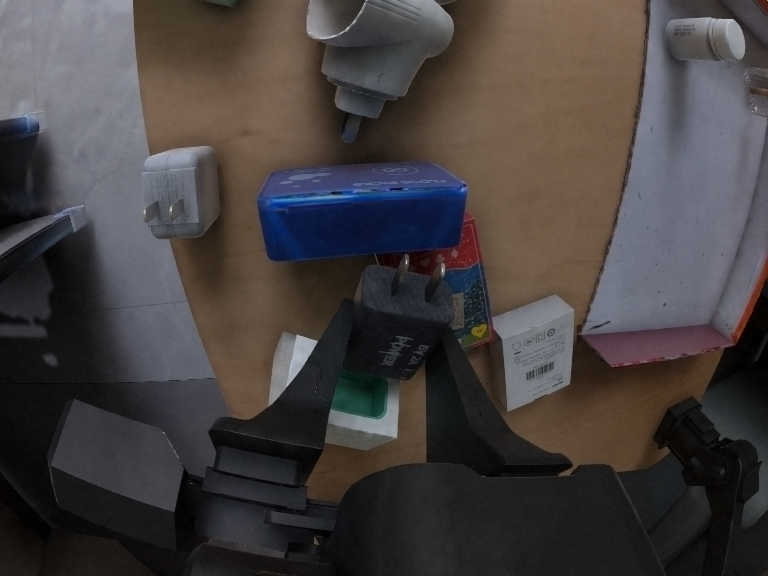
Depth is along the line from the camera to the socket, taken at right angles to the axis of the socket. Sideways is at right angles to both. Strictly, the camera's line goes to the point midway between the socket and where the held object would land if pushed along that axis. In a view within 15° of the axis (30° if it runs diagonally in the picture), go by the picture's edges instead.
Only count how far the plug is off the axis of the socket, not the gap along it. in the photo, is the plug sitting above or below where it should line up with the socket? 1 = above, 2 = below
1
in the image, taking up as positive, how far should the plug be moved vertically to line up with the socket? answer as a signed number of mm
-4 mm
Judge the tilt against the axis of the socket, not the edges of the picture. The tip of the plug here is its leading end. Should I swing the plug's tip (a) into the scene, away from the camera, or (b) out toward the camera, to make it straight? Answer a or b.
b
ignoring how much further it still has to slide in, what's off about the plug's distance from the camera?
it's too far
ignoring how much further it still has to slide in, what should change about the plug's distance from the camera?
make it closer
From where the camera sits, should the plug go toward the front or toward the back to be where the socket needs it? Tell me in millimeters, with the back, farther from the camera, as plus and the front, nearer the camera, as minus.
-8 mm
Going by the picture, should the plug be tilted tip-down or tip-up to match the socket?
tip-up
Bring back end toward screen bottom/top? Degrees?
Toward screen bottom, 12.4°
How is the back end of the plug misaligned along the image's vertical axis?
Tilted up
